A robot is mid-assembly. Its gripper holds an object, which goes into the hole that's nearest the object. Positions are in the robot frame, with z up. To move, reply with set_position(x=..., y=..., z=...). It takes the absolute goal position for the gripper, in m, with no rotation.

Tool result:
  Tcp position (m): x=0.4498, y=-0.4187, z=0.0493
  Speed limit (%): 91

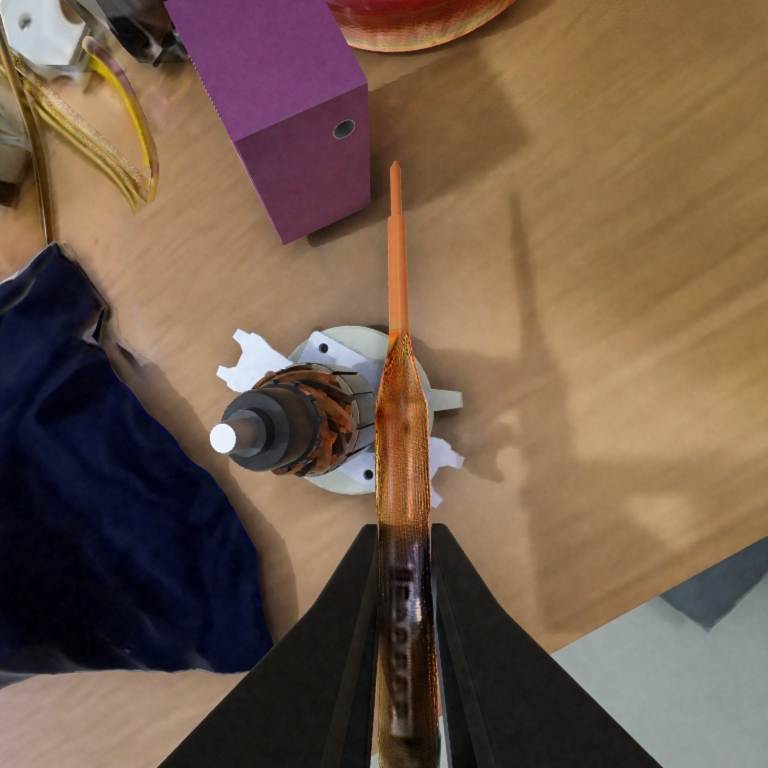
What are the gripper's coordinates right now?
x=0.4498, y=-0.4187, z=0.0493
